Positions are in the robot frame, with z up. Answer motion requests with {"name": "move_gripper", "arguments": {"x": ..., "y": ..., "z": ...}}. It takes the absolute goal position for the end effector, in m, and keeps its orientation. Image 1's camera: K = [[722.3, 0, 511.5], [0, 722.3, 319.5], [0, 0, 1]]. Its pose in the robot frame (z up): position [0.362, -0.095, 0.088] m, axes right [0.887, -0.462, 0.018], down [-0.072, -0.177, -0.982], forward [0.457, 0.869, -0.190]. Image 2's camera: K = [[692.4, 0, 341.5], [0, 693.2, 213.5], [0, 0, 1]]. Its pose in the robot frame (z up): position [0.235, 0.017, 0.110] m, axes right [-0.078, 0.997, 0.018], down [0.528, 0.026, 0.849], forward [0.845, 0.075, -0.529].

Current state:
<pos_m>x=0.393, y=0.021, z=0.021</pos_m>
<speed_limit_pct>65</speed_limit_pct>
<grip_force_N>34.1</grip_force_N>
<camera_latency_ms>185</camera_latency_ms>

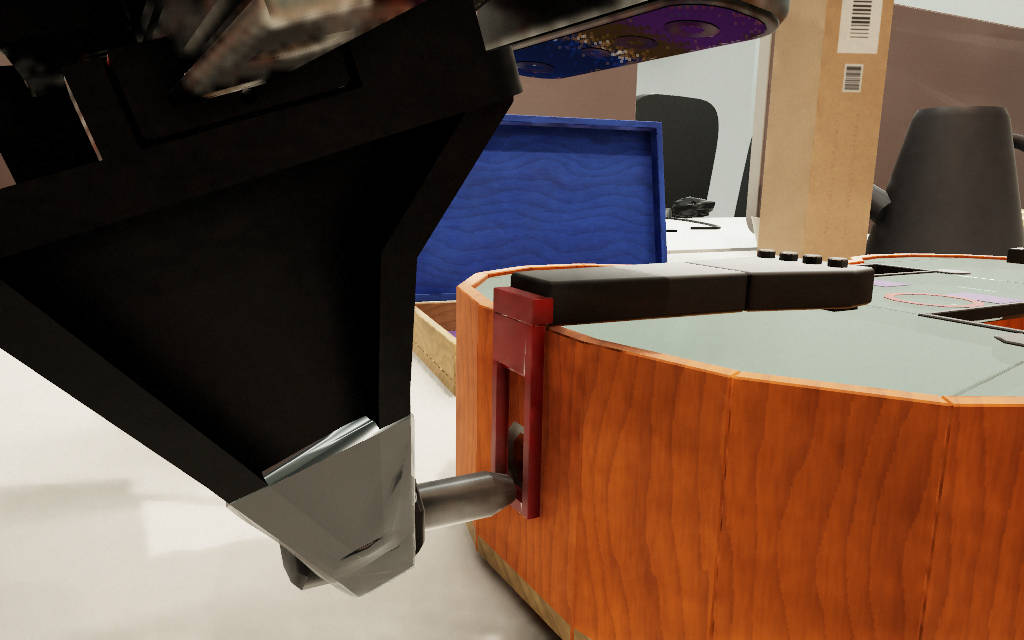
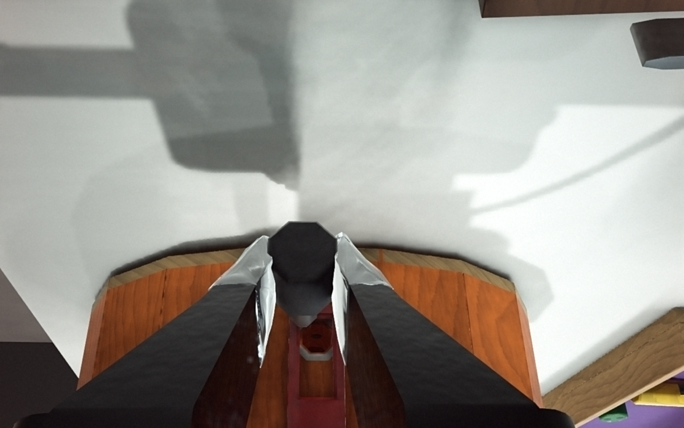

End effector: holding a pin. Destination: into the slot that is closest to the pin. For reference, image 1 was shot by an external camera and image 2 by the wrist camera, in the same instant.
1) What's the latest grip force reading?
34.1 N
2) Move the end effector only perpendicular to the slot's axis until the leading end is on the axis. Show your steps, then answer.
Now at x=0.393, y=0.021, z=0.021
Move by x=0.000, y=0.004, z=0.010
x: 0.393 + 0.000 = 0.393
y: 0.021 + 0.004 = 0.025
z: 0.021 + 0.010 = 0.031
Final answer: {"name": "move_gripper", "arguments": {"x": 0.393, "y": 0.025, "z": 0.031}}
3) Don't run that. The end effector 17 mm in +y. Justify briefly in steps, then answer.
Now at x=0.393, y=0.021, z=0.021
Move by x=0.000, y=0.017, z=0.000
x: 0.393 + 0.000 = 0.393
y: 0.021 + 0.017 = 0.038
z: 0.021 + 0.000 = 0.021
Final answer: {"name": "move_gripper", "arguments": {"x": 0.393, "y": 0.038, "z": 0.021}}
